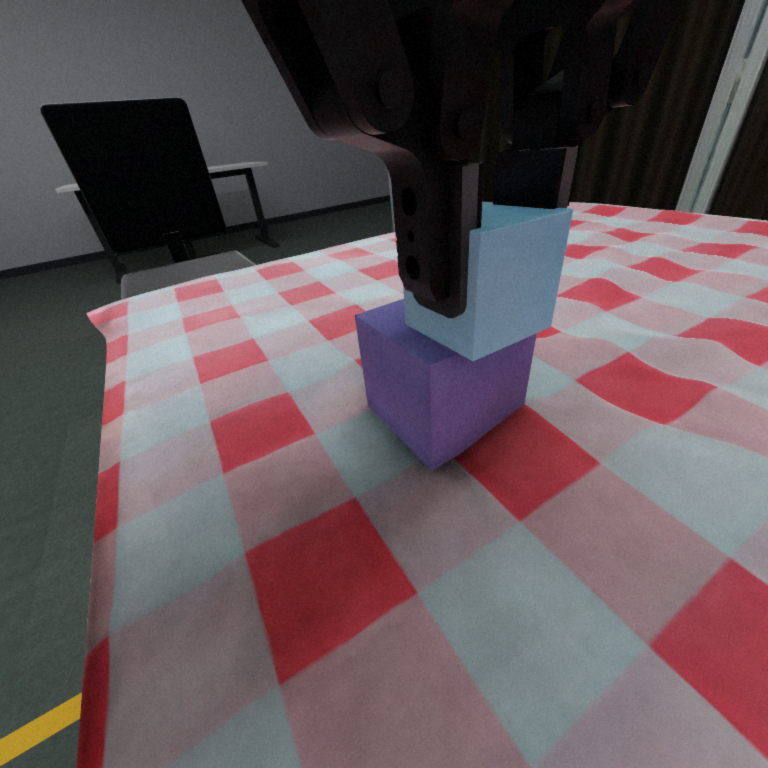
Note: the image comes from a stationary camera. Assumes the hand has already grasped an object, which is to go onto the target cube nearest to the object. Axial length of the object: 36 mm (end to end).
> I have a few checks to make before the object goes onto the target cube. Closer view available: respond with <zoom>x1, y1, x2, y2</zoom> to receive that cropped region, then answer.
<zoom>270, 130, 700, 560</zoom>
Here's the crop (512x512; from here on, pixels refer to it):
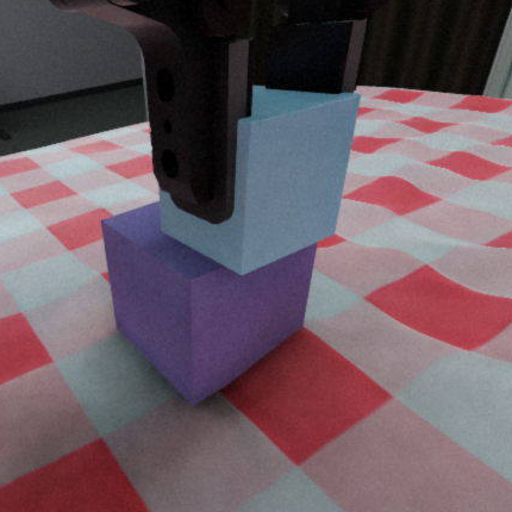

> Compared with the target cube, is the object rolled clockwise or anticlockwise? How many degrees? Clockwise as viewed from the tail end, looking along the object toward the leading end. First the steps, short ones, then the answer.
Across its leading end, its midline runs from (196, 251) to (286, 216)
Matched to the target cube, that would run from (197, 251) to (285, 216)
So it's rolled about 0°
Final answer: 0°

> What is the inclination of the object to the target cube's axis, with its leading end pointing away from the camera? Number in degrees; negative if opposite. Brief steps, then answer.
If it were straight, the object would be seen about 64° from end-on
It's seen about 65° from end-on
Its tail end leans 65 - 64 = 1° further from the camera, so its leading end points nearer to the camera
Final answer: -1

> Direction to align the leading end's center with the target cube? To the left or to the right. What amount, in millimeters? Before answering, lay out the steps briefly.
Leading end at (243, 233), target cube at (204, 220)
Gap along the axis ≈ 1.8 mm
Pushed straight on, it lands at (243, 238)
Its miss has a component of 40.0 px to the right
Scale that way ≈ 3.29 px/mm
Offset = 40.0 / 3.29 = 12.2 mm
Final answer: Left, 12.2 mm

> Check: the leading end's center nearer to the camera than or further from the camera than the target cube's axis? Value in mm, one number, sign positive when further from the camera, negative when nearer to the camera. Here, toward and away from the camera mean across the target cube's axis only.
-12.7

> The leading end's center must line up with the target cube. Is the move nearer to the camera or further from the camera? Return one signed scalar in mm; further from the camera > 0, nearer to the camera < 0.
12.7
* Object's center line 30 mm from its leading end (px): (250, 124)
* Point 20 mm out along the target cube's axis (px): (204, 158)
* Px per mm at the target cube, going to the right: 3.1
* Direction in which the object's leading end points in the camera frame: [0.09, 0.83, 0.56]
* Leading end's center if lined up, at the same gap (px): (204, 215)
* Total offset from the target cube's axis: 17.6 mm
